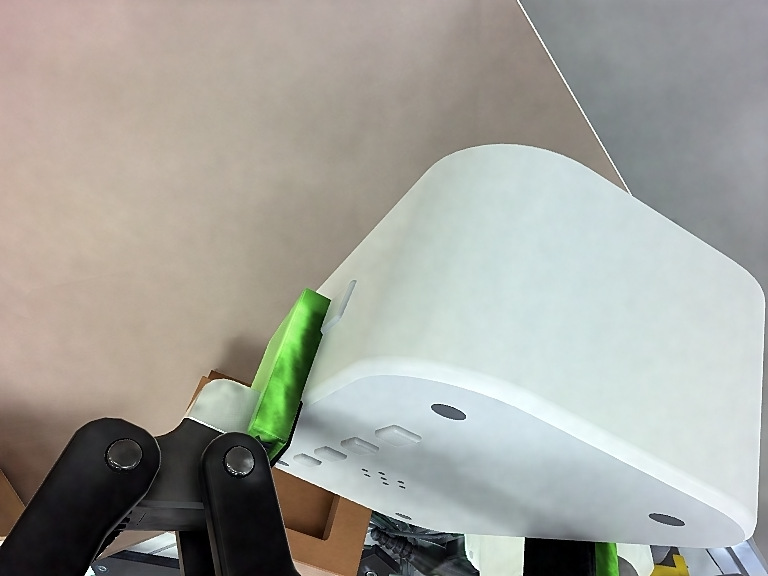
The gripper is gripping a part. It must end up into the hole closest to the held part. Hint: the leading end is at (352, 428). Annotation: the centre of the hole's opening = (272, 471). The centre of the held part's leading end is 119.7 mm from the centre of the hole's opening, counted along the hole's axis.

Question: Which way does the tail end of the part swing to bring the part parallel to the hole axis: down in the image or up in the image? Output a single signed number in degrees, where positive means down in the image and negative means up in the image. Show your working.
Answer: Leading end at (352, 428)
50 mm back along its center line: (413, 407)
If it were straight, that would be at (402, 376)
The difference has a component of 28.3 px down in the image
At about 3.34 px/mm, that's 28.3 / 3.34 = 8.5 mm
Its tail end leans asin(8.5 / 50) = 10° that way, so its leading end points up in the image
Final answer: -10
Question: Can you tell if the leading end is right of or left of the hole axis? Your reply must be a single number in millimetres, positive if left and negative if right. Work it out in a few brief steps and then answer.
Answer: Leading end at (352, 428), hole at (272, 471)
Gap along the axis ≈ 119.7 mm
Pushed straight in, it lands at (286, 498)
Its miss has a component of 15.4 px right
Scale that way ≈ 1.92 px/mm
Offset = 15.4 / 1.92 = 8.0 mm
Final answer: -8.0
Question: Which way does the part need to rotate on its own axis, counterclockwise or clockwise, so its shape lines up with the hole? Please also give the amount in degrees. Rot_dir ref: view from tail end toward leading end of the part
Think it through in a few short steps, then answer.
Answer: Across its leading end, its midline runs from (328, 491) to (373, 371)
Matched to the hole, that would run from (331, 492) to (370, 370)
So it's rolled about 3° clockwise
Final answer: Counterclockwise, 3°
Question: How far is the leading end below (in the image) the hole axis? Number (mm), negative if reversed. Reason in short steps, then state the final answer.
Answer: Leading end at (352, 428), hole at (272, 471)
Gap along the axis ≈ 119.7 mm
Pushed straight in, it lands at (286, 498)
Its miss has a component of 25.3 px down in the image
Scale that way ≈ 1.99 px/mm
Offset = 25.3 / 1.99 = 12.7 mm
Final answer: 12.7
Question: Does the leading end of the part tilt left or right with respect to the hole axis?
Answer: Left
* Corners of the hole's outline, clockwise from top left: (220, 405), (352, 453), (327, 541), (182, 493)
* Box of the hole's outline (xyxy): [182, 405, 352, 541]
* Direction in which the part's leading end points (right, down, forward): [-0.39, 0.32, 0.86]
